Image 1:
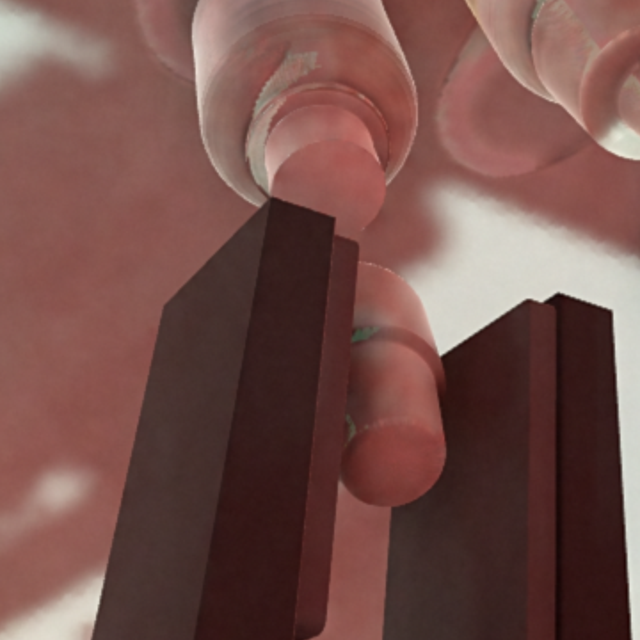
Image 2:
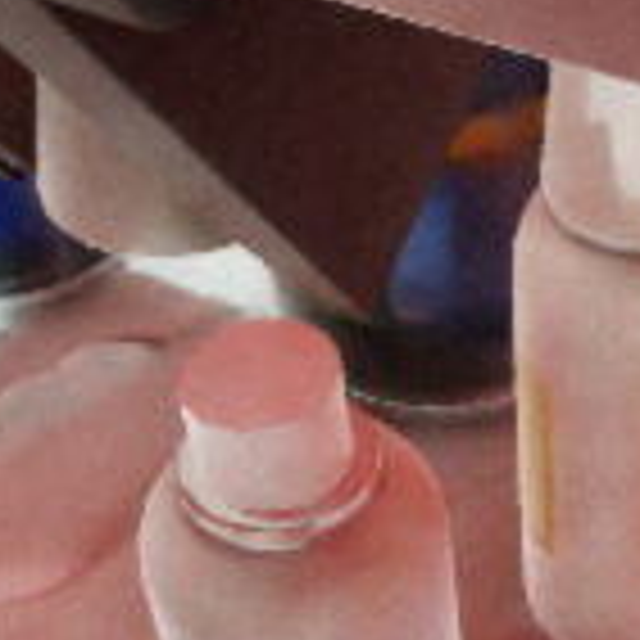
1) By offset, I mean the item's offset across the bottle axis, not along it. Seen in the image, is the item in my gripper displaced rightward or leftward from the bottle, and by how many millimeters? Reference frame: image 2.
Leftward, 3.1 mm

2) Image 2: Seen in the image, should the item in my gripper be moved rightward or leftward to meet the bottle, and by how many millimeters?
Rightward, 3.1 mm

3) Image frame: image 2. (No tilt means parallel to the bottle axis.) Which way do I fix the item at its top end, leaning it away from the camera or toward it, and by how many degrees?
Toward the camera, 2.9°

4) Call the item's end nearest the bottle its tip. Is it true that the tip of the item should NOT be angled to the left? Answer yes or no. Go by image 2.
yes

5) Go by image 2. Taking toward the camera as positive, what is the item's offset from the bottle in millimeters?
4.5 mm
